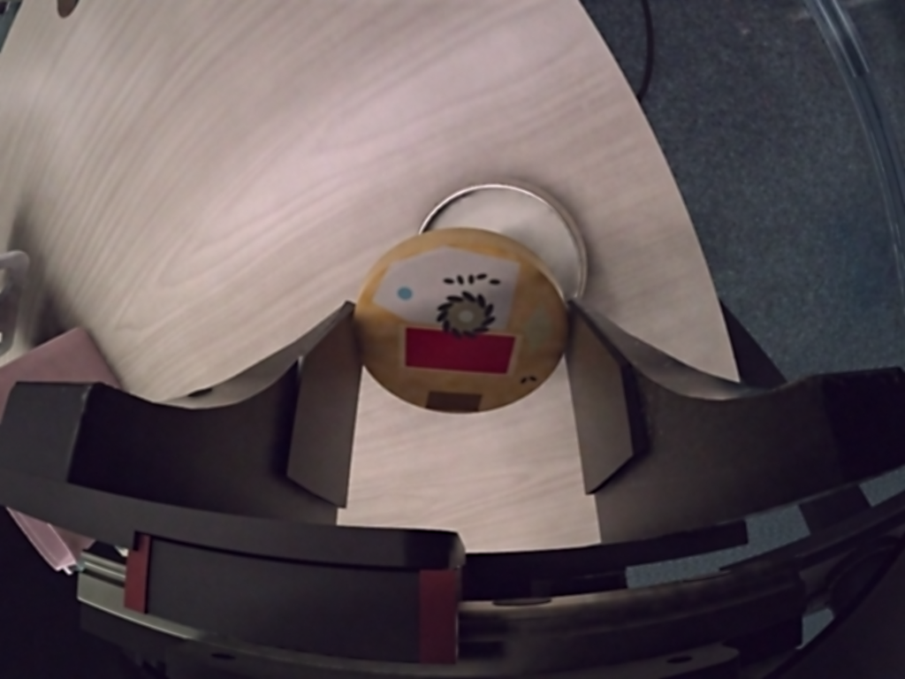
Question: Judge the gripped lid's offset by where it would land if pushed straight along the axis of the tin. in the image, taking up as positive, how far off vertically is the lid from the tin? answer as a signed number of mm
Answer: -11.2 mm

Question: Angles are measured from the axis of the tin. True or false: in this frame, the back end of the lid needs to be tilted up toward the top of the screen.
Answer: True

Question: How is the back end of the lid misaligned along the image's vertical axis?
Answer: Tilted down

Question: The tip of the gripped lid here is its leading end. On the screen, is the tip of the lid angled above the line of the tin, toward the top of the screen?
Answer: Yes

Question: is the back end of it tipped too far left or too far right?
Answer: right

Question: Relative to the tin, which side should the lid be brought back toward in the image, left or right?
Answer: Right

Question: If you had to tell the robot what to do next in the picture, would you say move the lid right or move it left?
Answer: I'd say move it right.

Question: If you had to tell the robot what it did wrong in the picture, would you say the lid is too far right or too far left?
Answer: I'd say it's too far left.
